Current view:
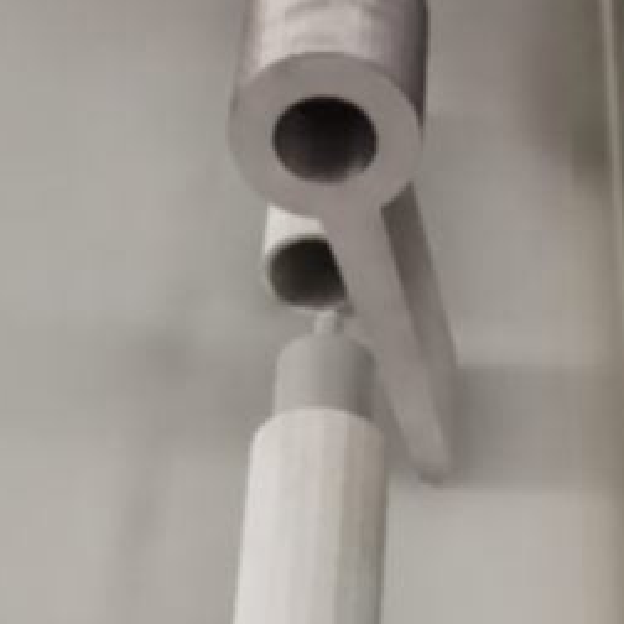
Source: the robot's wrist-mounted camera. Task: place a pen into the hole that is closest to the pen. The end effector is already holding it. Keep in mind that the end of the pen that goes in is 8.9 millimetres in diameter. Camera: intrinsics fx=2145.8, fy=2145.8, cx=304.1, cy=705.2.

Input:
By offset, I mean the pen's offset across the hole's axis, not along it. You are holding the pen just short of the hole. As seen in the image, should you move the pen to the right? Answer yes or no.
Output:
No
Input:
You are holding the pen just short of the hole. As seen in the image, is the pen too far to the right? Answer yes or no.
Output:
Yes
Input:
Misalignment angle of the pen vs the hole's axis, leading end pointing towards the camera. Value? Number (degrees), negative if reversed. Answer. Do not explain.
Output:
9
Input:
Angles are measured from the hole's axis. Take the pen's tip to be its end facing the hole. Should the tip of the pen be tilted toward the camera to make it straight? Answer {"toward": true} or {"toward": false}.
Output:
{"toward": false}
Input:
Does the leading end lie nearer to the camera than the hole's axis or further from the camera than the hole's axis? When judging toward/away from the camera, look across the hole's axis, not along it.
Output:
Further
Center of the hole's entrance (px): (325, 141)
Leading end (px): (330, 314)
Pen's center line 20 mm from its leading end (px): (317, 488)
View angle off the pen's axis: 48 degrees
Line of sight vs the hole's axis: 35 degrees
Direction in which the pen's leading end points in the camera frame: [0.06, -0.85, 0.52]
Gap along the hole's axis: 23.6 mm
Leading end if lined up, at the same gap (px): (310, 294)
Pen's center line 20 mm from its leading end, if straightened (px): (318, 464)
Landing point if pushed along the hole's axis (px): (343, 160)
